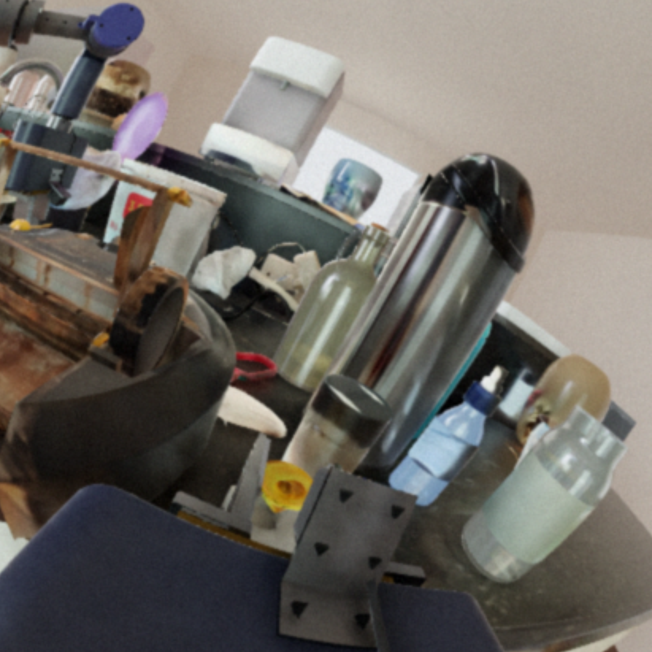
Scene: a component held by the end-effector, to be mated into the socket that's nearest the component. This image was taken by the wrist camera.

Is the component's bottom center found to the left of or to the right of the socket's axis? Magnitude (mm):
3.3 mm right
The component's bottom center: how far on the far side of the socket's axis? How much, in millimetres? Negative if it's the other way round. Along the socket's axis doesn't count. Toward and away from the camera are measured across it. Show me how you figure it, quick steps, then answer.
Bottom at (276,501), socket at (263,512)
Gap along the axis ≈ 19.2 mm
Pushed straight in, it lands at (265,519)
Its miss has a component of 4.4 px to the near side
Scale that way ≈ 1.14 px/mm
Offset = 4.4 / 1.14 = 3.9 mm
=> -3.9
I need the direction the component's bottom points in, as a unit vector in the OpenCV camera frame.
[-0.44, 0.85, 0.28]
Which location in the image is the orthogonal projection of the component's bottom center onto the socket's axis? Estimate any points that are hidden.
(274,494)
